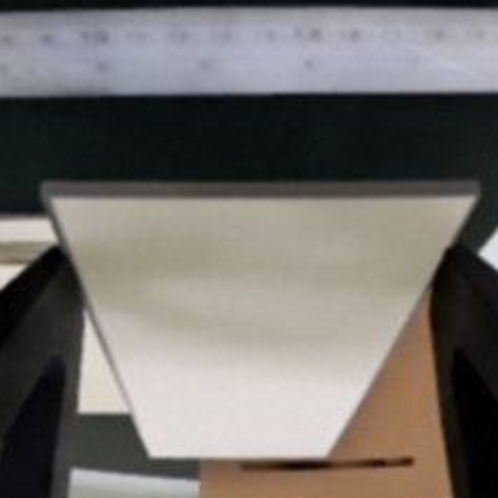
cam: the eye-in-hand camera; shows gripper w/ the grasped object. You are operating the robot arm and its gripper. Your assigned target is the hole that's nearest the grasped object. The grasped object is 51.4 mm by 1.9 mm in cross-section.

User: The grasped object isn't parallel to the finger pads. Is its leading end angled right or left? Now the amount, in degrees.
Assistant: left, 2°

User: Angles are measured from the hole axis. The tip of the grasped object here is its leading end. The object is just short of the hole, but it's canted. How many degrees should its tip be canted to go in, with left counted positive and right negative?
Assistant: -2°

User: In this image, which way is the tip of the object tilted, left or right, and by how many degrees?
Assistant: Left, 2 degrees

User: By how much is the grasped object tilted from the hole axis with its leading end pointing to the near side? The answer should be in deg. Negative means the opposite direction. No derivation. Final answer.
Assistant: -8

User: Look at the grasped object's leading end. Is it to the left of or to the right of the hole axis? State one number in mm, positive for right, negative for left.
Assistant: -26

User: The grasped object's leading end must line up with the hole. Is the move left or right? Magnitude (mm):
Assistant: right, 26 mm
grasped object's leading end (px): [238, 455]
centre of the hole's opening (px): [328, 465]
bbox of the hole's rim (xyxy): [240, 457, 414, 470]
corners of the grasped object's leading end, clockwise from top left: [150, 451], [326, 451], [326, 457], [150, 457]
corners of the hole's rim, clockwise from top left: [240, 462], [413, 457], [414, 465], [240, 470]
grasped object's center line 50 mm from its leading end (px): [242, 417]
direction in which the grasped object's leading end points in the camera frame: [-0.05, 0.55, 0.83]
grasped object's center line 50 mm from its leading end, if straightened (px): [242, 390]
